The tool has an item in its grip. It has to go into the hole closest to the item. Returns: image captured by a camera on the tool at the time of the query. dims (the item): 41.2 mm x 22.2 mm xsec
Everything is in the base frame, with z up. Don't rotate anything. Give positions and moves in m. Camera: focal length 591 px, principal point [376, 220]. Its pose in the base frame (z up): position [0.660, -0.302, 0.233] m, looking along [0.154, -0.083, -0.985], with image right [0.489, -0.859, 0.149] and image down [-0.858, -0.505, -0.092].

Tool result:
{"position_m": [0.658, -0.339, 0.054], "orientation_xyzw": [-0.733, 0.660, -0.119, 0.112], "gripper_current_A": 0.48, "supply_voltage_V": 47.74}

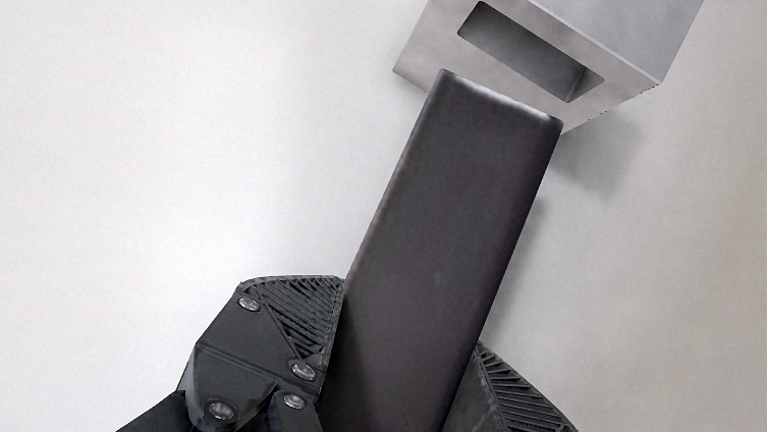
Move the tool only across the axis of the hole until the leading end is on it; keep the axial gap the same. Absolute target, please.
[0.658, -0.338, 0.065]
